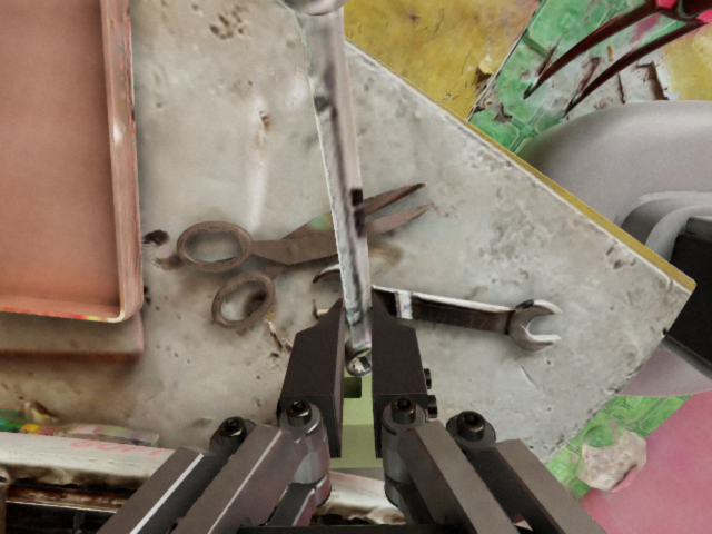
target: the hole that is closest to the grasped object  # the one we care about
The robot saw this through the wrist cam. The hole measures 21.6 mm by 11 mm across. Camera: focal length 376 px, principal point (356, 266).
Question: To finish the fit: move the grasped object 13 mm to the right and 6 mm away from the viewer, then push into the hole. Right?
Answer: Not yet. That move goes the wrong way. Twist the grasped object 25° clockwise, as seen from its tail end. Move the grasped object 13 mm to the left and 6 mm away from the viewer. Then slide it straight in.
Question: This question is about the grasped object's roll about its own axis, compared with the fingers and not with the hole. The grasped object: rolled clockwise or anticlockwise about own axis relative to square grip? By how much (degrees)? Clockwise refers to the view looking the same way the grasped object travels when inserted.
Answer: 24° anticlockwise
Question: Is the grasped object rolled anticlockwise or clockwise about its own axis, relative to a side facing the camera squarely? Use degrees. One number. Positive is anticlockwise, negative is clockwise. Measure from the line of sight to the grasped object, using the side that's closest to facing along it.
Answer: +18
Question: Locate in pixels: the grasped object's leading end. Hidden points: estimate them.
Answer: (365, 368)
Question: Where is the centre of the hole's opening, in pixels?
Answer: (337, 387)
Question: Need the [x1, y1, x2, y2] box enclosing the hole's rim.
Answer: [313, 376, 361, 399]
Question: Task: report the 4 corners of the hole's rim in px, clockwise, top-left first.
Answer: (315, 378), (361, 376), (361, 398), (313, 399)
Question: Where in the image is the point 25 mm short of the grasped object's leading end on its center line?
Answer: (359, 326)
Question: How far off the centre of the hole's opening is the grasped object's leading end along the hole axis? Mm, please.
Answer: 20 mm
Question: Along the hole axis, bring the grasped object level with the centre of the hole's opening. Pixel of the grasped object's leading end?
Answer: (367, 395)
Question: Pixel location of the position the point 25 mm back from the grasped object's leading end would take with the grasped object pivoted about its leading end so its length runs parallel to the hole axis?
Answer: (361, 327)
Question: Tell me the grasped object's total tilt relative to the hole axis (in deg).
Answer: 2
